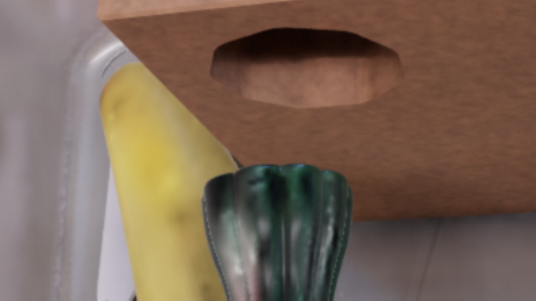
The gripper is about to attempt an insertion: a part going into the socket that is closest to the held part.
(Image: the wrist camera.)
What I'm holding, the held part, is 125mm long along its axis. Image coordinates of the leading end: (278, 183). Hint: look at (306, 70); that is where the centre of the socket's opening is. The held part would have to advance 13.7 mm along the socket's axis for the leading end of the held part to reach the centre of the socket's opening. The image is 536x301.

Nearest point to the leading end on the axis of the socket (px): (303, 158)
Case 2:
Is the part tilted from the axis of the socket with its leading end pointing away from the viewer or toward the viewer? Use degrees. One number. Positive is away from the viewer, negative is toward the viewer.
0.2
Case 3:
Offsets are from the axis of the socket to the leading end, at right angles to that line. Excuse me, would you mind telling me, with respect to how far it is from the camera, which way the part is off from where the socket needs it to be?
Too far from the camera
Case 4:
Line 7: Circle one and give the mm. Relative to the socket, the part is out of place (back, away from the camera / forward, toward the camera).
Back, away from the camera, 11 mm
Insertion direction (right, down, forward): [0.03, -0.89, 0.46]
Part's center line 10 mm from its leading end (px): (276, 247)
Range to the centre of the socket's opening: 16.6 cm
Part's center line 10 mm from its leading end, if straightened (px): (275, 247)
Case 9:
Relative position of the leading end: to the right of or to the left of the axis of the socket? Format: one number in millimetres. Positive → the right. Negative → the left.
-4
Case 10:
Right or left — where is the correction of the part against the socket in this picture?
Right
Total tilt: 0.7°
